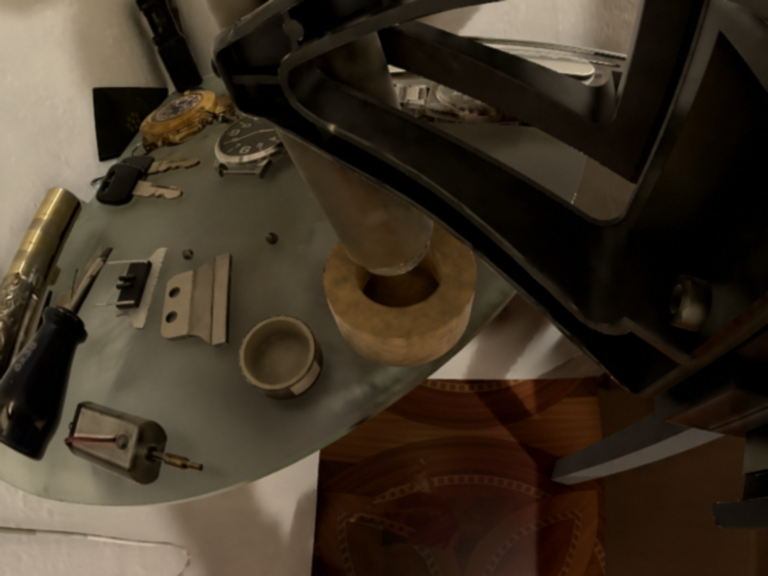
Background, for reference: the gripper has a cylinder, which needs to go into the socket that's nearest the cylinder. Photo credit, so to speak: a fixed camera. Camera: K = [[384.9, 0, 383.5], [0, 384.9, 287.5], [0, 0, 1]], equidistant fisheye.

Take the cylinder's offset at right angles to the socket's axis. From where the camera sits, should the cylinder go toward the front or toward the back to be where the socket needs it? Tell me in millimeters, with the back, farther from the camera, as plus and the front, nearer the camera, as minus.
-2.9 mm
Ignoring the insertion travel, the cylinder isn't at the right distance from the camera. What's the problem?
It's too far from the camera.
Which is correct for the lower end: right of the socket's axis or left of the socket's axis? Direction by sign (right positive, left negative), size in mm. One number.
-0.7
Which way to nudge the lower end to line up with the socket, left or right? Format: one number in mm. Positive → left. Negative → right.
-0.7
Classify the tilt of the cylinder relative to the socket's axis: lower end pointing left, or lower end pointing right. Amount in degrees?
Right, 10°
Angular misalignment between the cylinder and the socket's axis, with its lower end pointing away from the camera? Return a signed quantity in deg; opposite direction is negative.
-1
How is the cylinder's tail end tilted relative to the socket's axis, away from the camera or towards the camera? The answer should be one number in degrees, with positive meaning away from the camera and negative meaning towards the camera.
+1
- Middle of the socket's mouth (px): (399, 268)
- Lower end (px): (393, 246)
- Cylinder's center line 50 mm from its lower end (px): (320, 72)
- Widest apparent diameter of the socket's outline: 89 px
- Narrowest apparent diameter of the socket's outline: 72 px
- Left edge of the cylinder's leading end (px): (358, 254)
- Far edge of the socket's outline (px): (395, 235)
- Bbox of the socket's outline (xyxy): [354, 235, 443, 307]
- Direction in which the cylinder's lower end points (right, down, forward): [0.27, 0.53, 0.80]
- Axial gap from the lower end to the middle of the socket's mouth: 6.2 mm
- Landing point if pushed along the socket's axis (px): (395, 260)
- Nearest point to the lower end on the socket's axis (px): (397, 254)
